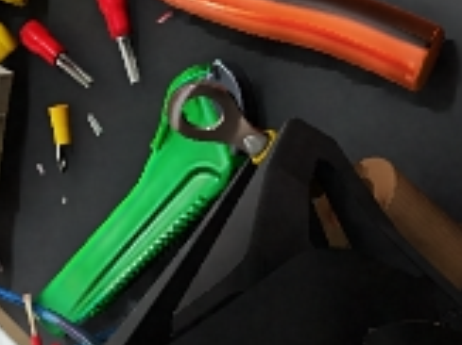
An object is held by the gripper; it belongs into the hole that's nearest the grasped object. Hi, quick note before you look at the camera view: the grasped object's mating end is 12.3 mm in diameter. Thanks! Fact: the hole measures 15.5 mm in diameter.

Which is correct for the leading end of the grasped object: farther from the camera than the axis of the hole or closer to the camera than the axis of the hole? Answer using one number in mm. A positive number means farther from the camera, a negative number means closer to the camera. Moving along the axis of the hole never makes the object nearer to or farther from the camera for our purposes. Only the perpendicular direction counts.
3
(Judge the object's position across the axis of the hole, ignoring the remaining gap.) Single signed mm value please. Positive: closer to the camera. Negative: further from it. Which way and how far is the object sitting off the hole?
-3
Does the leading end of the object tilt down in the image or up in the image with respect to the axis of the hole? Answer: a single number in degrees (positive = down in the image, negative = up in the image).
-10
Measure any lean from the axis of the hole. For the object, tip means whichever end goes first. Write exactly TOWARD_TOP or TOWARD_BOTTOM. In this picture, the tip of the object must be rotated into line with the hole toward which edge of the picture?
TOWARD_BOTTOM
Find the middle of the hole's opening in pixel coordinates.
(350,201)
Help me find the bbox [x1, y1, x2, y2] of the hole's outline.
[327, 177, 373, 227]
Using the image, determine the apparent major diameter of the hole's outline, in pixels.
60 px
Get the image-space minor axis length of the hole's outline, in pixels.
32 px
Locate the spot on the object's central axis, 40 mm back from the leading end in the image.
(189,104)
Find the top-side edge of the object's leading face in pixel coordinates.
(334,158)
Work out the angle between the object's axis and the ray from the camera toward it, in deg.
60 degrees
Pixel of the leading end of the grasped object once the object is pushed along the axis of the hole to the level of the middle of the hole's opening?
(345,198)
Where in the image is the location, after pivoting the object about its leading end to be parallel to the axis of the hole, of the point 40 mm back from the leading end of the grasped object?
(207,78)
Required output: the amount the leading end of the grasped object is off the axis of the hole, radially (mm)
3 mm
